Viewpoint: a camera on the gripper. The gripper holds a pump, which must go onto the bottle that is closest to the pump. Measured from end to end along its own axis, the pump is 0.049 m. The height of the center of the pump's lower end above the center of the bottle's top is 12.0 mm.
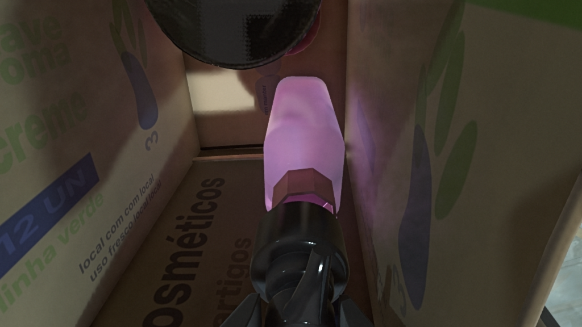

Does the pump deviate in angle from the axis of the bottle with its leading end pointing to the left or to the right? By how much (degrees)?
0°

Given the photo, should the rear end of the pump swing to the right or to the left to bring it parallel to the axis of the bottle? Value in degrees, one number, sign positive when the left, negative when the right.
0

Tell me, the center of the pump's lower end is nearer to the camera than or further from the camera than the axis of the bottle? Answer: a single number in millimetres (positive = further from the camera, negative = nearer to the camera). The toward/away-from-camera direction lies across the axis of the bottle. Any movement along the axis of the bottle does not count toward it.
0.4
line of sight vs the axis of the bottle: 38°
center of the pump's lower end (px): (299, 238)
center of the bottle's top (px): (304, 218)
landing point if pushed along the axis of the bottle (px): (298, 219)

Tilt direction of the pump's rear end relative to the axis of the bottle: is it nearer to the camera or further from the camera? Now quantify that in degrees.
nearer, 4°

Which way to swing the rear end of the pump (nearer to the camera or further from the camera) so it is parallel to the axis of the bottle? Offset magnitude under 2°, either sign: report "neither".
further
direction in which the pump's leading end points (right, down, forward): [0.01, -0.43, 0.90]
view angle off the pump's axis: 37°
